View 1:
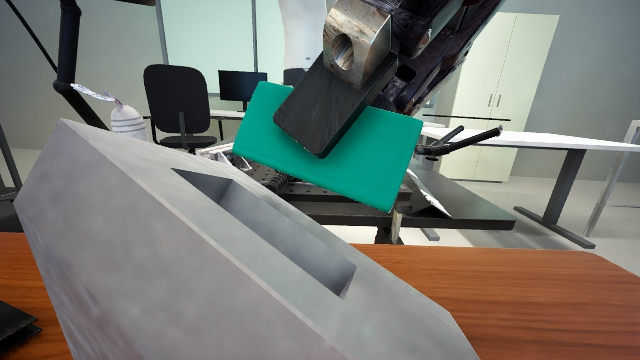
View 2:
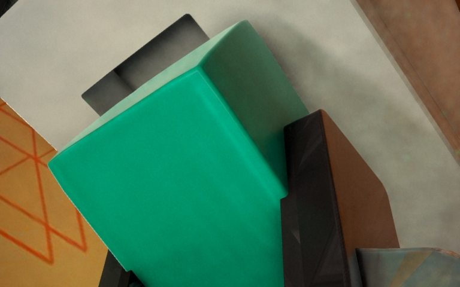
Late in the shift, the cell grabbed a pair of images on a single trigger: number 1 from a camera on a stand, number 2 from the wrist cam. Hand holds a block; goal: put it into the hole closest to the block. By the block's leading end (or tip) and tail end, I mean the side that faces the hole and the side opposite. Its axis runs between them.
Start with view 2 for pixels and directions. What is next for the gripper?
Tilt the block's tail end 8° right and 7° away from the camera, pivoting on its leading end. Move the block 10.6 mm left and 7.9 mm away from the camera. Then slide it straight in.
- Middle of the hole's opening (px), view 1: (270, 221)
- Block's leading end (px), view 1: (312, 183)
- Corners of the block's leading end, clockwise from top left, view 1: (227, 151), (267, 165), (389, 212), (390, 213)
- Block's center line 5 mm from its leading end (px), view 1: (317, 171)
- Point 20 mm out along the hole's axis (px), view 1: (301, 169)
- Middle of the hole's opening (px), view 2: (224, 162)
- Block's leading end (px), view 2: (272, 190)
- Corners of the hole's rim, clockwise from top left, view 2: (77, 96), (187, 11), (360, 223), (251, 272)
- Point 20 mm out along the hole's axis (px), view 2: (210, 221)
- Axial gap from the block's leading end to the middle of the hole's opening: 17.1 mm
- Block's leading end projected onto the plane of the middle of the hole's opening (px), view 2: (276, 141)
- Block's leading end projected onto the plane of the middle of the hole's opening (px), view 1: (289, 221)
